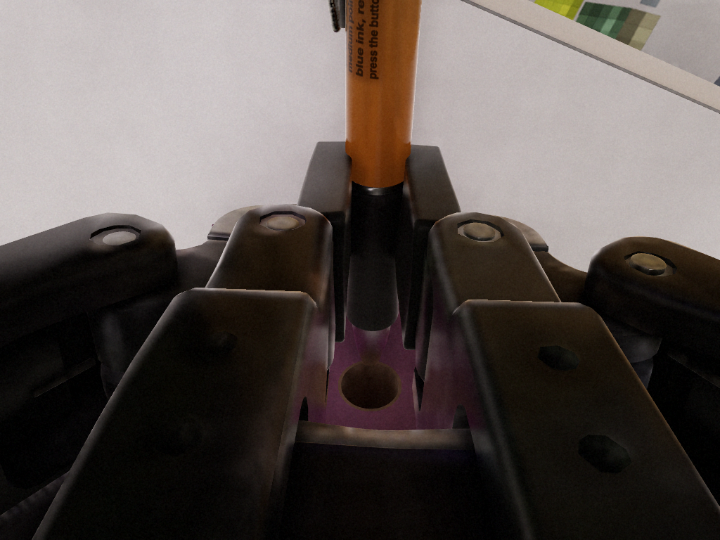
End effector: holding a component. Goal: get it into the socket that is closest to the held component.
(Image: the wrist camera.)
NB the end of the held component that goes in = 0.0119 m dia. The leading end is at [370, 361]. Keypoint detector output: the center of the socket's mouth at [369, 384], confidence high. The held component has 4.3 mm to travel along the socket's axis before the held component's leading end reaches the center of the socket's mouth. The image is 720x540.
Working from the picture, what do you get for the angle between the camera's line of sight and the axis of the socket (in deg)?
38

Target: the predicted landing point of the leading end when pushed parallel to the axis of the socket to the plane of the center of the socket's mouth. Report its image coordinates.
[369, 372]

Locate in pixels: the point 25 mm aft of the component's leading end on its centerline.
[372, 286]

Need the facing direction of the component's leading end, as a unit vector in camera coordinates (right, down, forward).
[-0.01, 0.76, 0.65]

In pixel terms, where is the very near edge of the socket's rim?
[368, 408]

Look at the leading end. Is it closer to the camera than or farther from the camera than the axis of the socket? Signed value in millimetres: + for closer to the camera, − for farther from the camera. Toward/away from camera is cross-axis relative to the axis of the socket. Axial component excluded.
-3.8

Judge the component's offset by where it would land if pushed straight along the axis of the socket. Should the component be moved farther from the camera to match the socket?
No

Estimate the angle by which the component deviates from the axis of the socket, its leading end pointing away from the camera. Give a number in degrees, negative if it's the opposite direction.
0

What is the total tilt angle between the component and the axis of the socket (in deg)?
0
